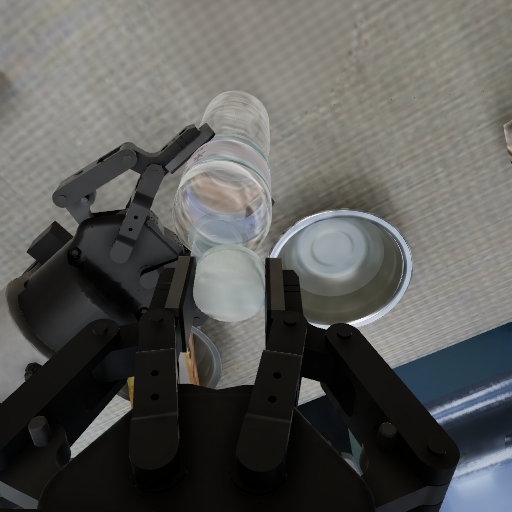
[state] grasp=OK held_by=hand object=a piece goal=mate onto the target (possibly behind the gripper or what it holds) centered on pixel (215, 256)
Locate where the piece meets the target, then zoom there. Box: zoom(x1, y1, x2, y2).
zoom(150, 160, 310, 320)
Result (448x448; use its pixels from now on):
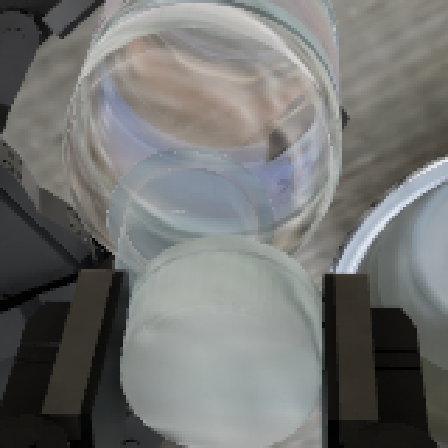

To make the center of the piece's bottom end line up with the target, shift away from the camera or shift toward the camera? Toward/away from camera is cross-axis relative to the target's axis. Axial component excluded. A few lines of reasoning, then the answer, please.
Leading end at (226, 314), target at (184, 270)
Gap along the axis ≈ 30.6 mm
Pushed straight on, it lands at (235, 215)
Its miss has a component of 61.7 px toward the camera
Scale that way ≈ 4.81 px/mm
Offset = 61.7 / 4.81 = 12.8 mm
So: Away

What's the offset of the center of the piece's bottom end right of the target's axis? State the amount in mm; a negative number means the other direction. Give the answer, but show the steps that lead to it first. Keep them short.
Leading end at (226, 314), target at (184, 270)
Gap along the axis ≈ 30.6 mm
Pushed straight on, it lands at (235, 215)
Its miss has a component of 44.8 px right
Scale that way ≈ 5.68 px/mm
Offset = 44.8 / 5.68 = 7.9 mm
So: 7.9

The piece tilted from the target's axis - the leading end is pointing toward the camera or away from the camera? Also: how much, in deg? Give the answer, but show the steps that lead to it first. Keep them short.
If it were straight, the piece would be seen about 35° from end-on
It's seen about 40° from end-on
Its rear end leans 40 - 35 = 5° away from the camera, so its leading end points toward the camera
So: Toward, 5°

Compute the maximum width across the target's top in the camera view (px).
141 px

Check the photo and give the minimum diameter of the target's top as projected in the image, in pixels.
116 px

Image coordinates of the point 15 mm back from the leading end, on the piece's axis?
(219, 379)

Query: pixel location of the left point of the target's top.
(113, 262)

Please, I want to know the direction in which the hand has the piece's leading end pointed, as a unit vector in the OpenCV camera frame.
[0.03, -0.61, 0.79]
